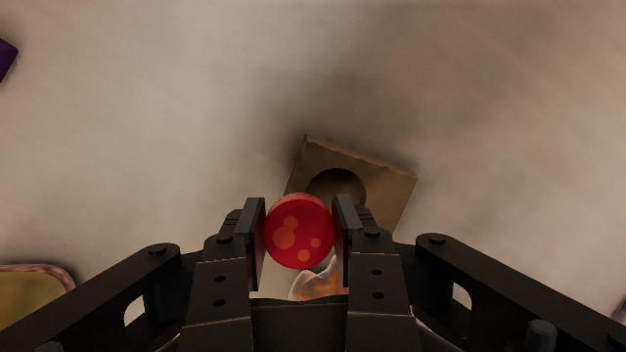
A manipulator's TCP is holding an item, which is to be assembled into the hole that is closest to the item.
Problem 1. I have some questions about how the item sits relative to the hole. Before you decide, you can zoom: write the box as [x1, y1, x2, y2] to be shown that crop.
[160, 110, 370, 320]
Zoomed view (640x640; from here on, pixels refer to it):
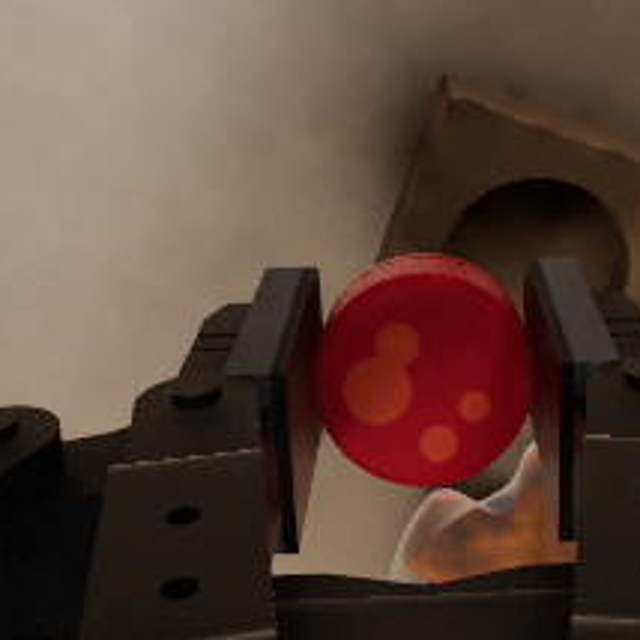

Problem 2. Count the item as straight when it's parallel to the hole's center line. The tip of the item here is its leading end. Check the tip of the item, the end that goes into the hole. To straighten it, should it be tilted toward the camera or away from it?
Toward the camera

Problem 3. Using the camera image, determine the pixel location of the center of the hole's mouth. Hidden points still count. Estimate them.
[534, 270]

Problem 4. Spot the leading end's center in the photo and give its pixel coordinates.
[423, 354]

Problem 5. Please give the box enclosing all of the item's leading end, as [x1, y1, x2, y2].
[320, 253, 526, 454]

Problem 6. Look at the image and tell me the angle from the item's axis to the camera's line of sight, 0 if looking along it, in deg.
14°

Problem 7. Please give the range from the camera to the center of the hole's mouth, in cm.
19.5 cm

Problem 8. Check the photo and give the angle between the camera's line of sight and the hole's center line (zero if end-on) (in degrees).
23°

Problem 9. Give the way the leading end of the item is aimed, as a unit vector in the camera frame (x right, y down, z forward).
[-0.05, -0.11, 0.99]

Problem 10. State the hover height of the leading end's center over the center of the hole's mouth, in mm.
30.2 mm

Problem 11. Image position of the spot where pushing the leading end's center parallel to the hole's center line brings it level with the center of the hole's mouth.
[415, 275]
